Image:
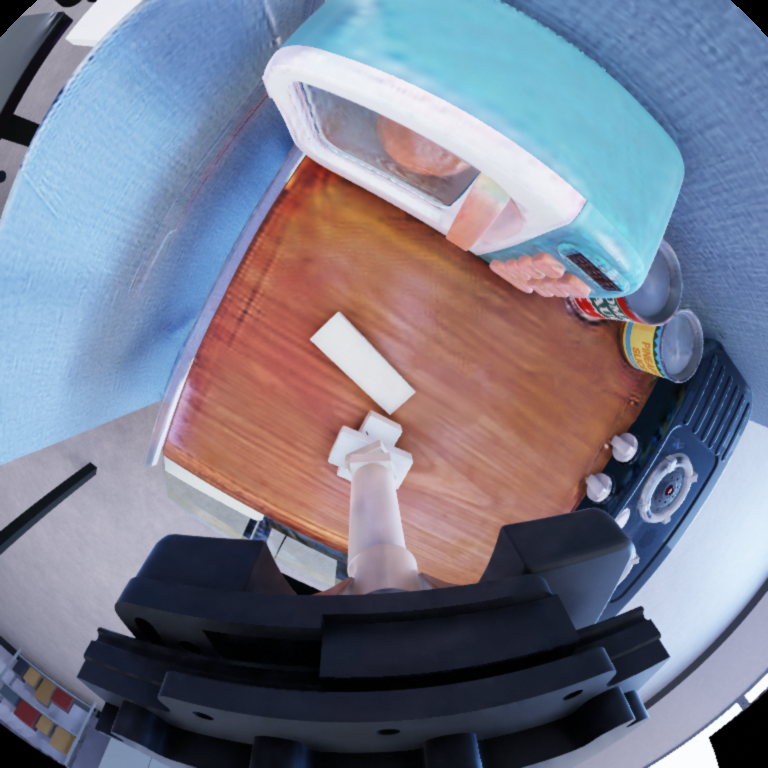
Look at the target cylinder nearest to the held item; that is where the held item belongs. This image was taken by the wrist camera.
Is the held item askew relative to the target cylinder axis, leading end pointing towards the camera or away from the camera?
Away

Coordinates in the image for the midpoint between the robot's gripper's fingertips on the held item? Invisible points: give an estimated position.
[384, 582]

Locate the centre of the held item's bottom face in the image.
[385, 566]

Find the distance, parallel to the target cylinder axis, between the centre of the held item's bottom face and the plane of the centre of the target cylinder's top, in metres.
0.0019 m

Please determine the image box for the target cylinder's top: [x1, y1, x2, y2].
[347, 550, 409, 592]

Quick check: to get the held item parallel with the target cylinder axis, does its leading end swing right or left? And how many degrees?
0 deg

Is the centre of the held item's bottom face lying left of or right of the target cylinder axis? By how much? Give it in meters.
Right, 0.0035 m

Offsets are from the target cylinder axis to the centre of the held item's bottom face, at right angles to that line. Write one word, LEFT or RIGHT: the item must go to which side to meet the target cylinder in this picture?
LEFT

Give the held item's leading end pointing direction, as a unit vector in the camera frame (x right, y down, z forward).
[-0.03, -0.18, 0.98]

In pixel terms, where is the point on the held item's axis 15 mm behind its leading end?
[386, 587]

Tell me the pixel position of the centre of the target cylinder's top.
[378, 572]

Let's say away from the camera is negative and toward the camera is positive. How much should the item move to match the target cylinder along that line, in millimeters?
-5.7 mm

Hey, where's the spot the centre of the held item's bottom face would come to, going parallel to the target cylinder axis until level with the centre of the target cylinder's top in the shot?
[385, 564]

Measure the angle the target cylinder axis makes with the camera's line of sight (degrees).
45 deg
